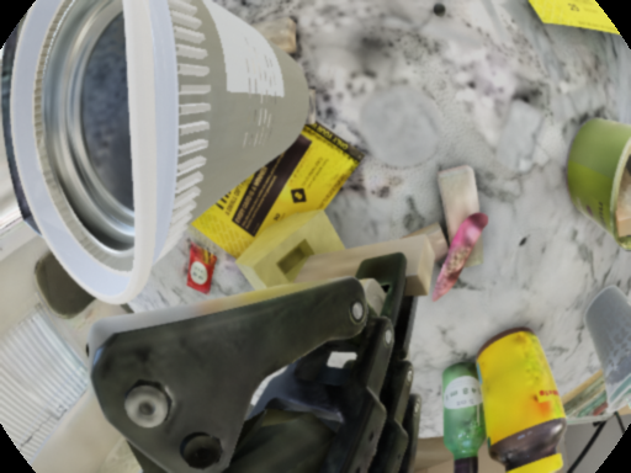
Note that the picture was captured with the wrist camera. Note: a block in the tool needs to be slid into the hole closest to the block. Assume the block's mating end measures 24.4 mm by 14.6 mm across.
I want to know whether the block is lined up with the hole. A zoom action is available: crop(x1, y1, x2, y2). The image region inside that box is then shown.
crop(220, 180, 480, 440)
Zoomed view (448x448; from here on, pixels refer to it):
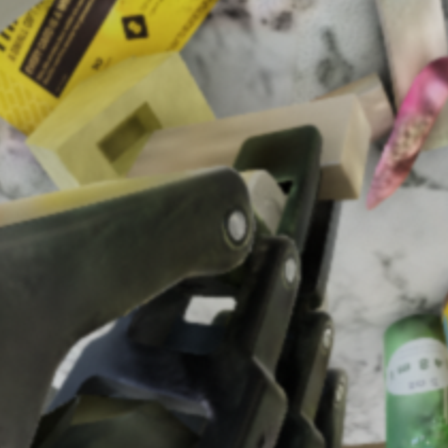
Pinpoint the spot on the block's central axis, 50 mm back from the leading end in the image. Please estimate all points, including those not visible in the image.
(273, 155)
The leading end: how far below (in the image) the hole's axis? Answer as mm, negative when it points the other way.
9.4
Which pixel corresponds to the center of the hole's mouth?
(132, 138)
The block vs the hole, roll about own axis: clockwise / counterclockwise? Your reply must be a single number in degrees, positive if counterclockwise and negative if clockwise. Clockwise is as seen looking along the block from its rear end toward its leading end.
8
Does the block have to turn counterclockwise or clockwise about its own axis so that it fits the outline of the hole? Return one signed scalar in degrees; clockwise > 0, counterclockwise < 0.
8
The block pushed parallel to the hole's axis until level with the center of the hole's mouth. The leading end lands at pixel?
(142, 166)
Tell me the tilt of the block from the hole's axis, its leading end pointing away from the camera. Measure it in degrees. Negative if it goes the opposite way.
-10
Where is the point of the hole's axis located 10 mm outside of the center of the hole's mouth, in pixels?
(147, 140)
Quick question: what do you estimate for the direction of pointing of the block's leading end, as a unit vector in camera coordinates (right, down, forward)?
[-0.71, 0.18, 0.68]
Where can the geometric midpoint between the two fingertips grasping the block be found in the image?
(296, 164)
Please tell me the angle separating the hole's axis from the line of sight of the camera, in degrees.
30 degrees
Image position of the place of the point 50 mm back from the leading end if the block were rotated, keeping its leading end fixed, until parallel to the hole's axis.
(250, 190)
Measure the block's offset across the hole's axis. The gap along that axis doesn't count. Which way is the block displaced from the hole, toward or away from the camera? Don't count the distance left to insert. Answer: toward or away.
away
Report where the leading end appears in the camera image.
(150, 168)
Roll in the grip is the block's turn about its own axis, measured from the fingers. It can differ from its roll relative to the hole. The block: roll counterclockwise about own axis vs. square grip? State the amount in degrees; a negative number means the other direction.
7
